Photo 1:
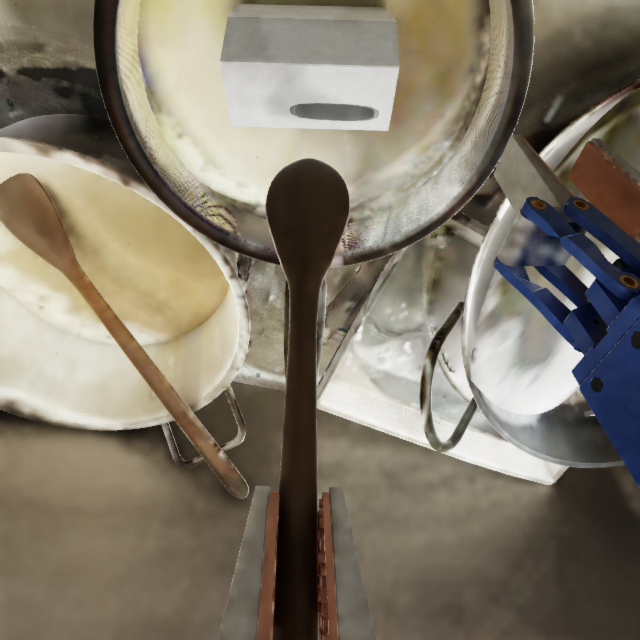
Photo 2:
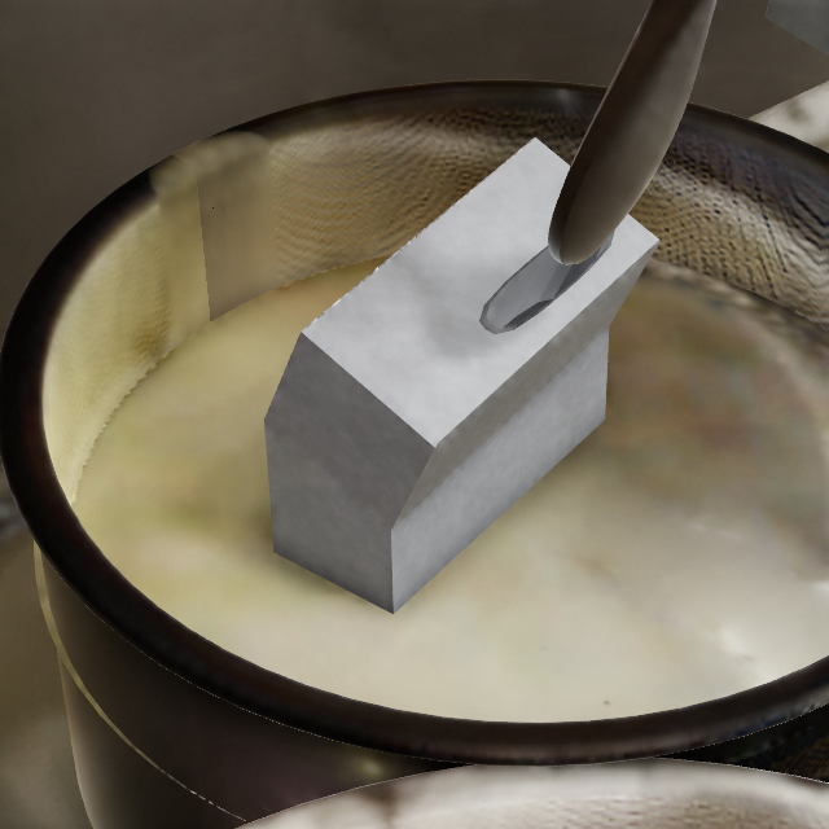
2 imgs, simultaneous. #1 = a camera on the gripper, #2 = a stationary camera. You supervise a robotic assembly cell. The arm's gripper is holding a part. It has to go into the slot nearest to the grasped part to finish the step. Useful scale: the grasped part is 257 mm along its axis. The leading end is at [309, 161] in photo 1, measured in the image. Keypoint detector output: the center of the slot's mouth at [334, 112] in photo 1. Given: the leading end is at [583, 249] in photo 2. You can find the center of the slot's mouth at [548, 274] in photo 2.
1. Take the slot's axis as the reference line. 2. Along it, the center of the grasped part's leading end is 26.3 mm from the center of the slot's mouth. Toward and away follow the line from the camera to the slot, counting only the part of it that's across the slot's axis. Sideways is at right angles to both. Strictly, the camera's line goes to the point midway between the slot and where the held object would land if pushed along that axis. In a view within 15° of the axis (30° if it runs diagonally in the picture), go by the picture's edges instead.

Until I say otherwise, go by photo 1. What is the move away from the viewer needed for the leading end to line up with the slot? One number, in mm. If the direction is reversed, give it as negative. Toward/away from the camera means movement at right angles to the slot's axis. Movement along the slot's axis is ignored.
-7.0
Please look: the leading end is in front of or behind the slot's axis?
Behind
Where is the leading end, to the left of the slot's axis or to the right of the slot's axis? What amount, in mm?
11.4 mm left
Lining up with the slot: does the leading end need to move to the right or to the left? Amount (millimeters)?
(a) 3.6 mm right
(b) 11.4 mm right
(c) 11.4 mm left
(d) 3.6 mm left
b
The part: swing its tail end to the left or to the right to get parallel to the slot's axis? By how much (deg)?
1° left
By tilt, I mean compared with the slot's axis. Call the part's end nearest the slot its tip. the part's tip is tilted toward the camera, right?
no
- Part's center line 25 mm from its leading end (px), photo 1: [308, 198]
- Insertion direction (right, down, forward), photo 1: [0.02, -0.89, 0.46]
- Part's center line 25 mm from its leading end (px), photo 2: [618, 165]
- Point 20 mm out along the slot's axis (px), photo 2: [579, 218]
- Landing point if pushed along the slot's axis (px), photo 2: [541, 324]
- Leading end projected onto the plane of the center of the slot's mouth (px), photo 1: [311, 122]
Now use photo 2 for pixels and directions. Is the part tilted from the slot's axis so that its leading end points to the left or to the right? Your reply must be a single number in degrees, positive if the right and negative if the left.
4
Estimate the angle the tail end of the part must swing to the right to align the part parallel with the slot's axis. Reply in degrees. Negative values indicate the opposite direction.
4
